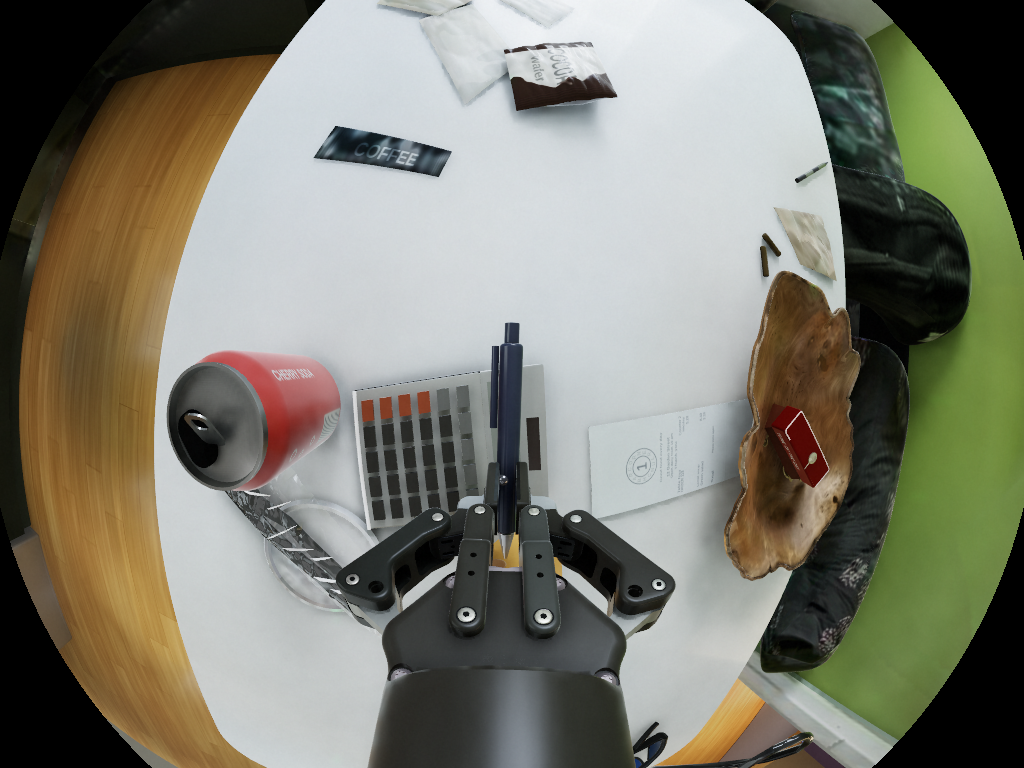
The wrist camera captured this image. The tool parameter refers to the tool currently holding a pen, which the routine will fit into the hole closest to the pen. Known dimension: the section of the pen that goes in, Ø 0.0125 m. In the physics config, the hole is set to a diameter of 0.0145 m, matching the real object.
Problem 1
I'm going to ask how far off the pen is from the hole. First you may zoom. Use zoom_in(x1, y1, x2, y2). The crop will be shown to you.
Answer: zoom_in(460, 500, 560, 600)
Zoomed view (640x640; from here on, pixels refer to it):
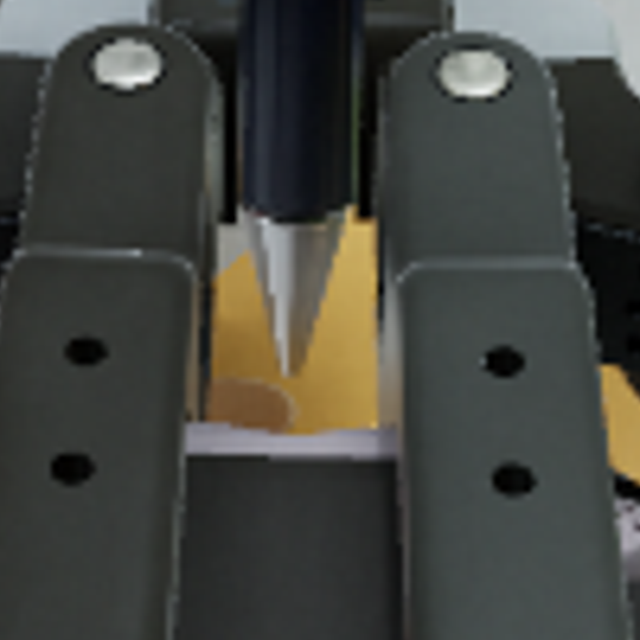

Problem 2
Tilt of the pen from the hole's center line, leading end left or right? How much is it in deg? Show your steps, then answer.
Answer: Leading end at x=290, y=373
30 mm back along its center line: x=298, y=92
If it were straight, that would be at x=259, y=94
The difference has a component of 38.8 px right
At about 11.14 px/mm, that's 38.8 / 11.14 = 3.5 mm
Its rear end leans asin(3.5 / 30) = 7° that way, so its leading end points left
Answer: left, 7 degrees

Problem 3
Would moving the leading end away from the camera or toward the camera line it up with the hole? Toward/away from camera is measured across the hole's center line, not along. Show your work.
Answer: Leading end at x=290, y=373, hole at x=216, y=417
Gap along the axis ≈ 5.9 mm
Pushed straight in, it lands at x=296, y=424
Its miss has a component of 16.1 px toward the camera
Scale that way ≈ 5.34 px/mm
Offset = 16.1 / 5.34 = 3.0 mm
Answer: away

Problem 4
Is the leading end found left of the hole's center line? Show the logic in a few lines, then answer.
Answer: Leading end at x=290, y=373, hole at x=216, y=417
Gap along the axis ≈ 5.9 mm
Pushed straight in, it lands at x=296, y=424
Its miss has a component of 77.8 px right
Scale that way ≈ 10.47 px/mm
Offset = 77.8 / 10.47 = 7.4 mm
Answer: no
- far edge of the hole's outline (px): x=213, y=380
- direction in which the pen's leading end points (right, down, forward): [-0.03, 1.00, 0.06]
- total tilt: 7 degrees
